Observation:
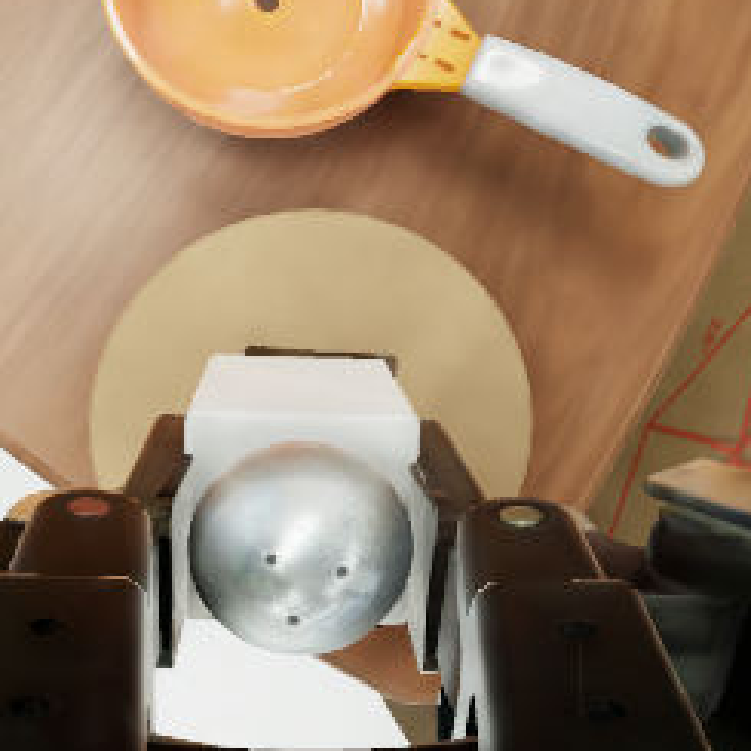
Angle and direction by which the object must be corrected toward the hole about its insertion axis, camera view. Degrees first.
2° clockwise

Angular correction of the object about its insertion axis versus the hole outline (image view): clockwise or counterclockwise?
clockwise

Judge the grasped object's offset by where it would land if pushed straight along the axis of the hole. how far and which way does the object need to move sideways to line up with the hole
5 mm right

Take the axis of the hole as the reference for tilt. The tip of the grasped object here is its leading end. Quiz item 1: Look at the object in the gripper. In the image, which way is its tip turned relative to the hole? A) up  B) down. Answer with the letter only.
A
